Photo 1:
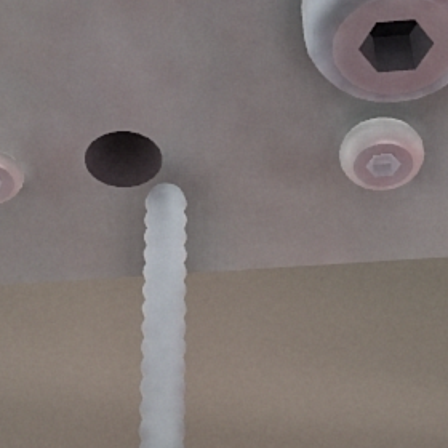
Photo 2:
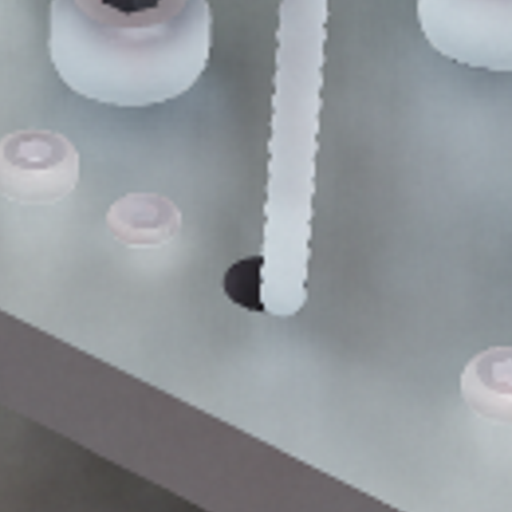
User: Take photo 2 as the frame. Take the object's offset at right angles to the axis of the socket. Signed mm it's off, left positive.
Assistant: -1.3 mm

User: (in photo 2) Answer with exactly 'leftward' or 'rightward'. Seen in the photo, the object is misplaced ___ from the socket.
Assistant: rightward

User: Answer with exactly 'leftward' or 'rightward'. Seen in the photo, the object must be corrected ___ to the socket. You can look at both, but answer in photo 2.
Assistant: leftward

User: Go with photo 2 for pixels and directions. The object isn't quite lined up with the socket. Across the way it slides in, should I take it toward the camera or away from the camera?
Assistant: away

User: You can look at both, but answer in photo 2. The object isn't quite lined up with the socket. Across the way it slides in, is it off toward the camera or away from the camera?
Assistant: toward
